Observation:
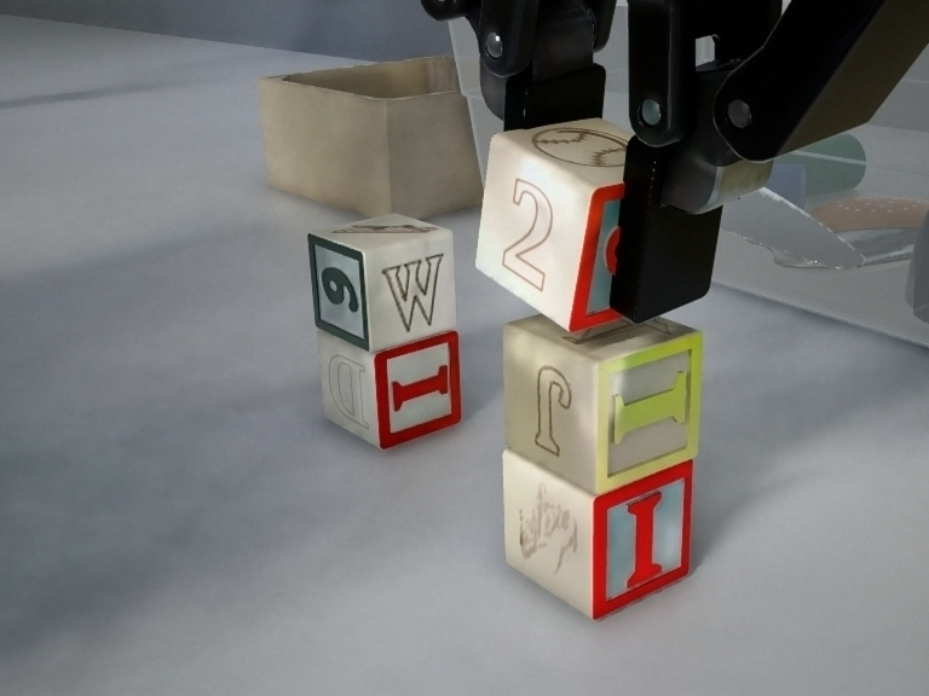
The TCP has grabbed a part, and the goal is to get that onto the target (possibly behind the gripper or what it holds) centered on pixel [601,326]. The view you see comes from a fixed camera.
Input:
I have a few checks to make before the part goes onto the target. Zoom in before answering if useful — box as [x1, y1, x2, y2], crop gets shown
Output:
[330, 0, 770, 440]
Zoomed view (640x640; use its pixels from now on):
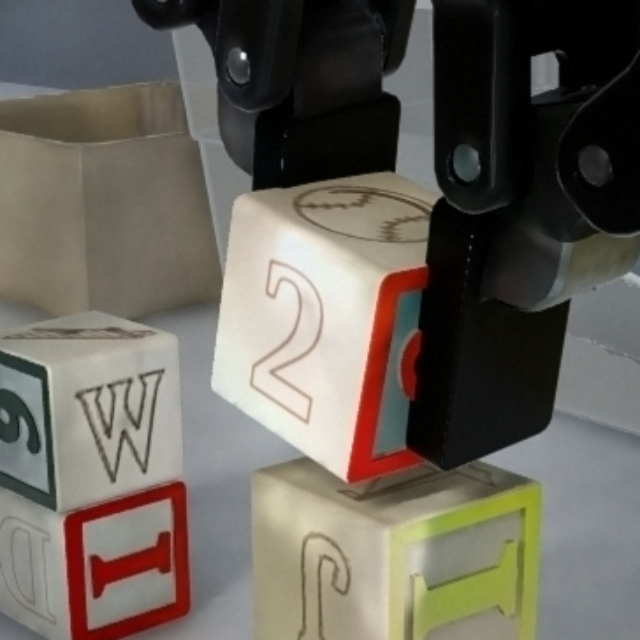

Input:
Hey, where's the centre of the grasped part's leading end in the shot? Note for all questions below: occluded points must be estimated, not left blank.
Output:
[353, 417]

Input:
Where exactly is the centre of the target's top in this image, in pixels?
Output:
[393, 474]

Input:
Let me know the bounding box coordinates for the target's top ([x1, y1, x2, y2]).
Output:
[247, 428, 545, 528]

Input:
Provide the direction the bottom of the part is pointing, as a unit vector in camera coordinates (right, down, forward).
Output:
[-0.11, 0.86, 0.50]

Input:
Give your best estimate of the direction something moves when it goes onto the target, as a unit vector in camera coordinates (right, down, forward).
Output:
[0.04, 0.94, 0.35]

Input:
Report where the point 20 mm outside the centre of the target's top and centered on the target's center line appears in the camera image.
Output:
[394, 341]

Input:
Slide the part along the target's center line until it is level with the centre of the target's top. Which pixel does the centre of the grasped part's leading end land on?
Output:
[354, 479]

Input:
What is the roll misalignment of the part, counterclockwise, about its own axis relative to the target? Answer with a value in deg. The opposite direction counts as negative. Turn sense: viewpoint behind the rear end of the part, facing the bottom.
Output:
2

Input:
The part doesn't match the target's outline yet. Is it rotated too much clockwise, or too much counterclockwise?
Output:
It's rotated too much counterclockwise.

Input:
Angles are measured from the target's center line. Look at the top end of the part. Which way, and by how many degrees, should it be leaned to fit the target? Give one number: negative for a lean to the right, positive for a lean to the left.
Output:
+9°

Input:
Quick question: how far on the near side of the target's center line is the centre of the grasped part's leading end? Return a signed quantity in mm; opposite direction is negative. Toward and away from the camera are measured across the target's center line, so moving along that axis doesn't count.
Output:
2.0

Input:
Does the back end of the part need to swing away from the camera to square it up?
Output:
Yes

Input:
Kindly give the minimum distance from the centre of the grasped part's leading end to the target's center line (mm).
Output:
6.1
